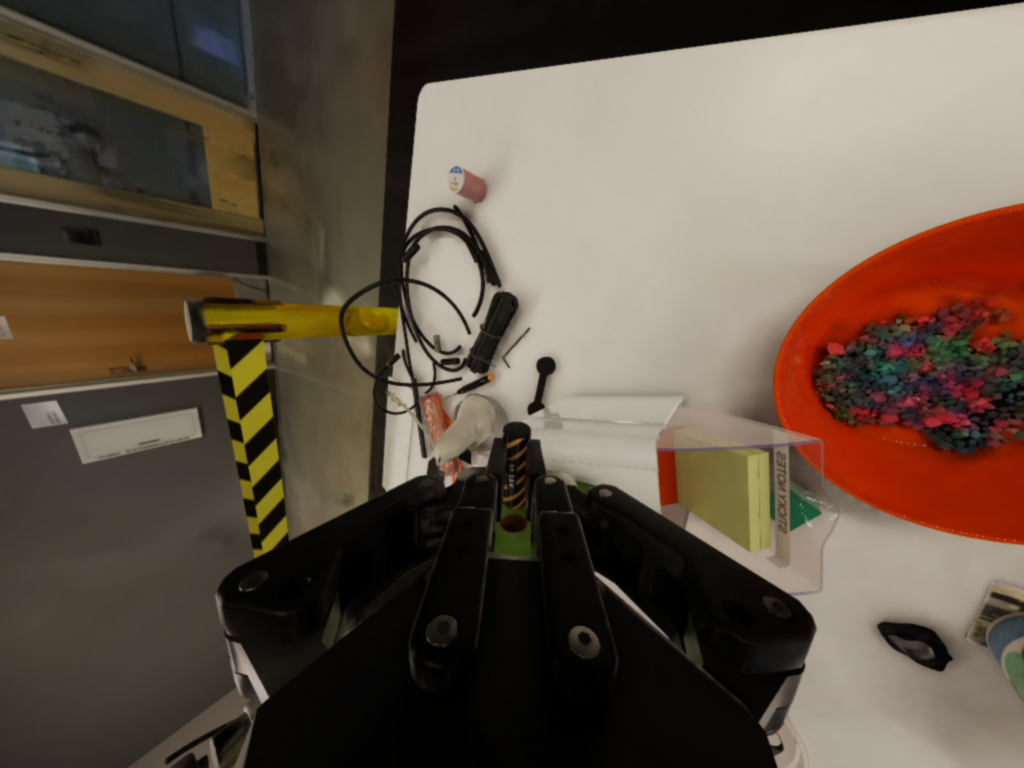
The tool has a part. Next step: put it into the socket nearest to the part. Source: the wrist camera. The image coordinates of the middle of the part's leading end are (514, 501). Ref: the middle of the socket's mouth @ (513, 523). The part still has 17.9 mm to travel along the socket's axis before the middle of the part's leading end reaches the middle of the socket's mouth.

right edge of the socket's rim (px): (526, 523)
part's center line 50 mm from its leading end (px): (517, 428)
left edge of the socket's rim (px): (500, 522)
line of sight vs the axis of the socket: 51.6°
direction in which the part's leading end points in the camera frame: [-0.02, 0.90, 0.44]
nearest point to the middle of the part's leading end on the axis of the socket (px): (514, 496)
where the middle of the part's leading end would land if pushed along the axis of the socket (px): (513, 527)

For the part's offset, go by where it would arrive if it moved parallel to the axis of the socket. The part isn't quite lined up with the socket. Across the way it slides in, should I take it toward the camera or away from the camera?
away

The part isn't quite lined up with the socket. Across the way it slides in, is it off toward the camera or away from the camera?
toward

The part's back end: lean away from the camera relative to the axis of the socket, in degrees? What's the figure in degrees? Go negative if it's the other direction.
-12.8

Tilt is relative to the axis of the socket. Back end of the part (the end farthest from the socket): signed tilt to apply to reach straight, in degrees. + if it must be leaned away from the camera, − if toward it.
12.8°

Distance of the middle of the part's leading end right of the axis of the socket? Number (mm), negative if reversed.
0.2
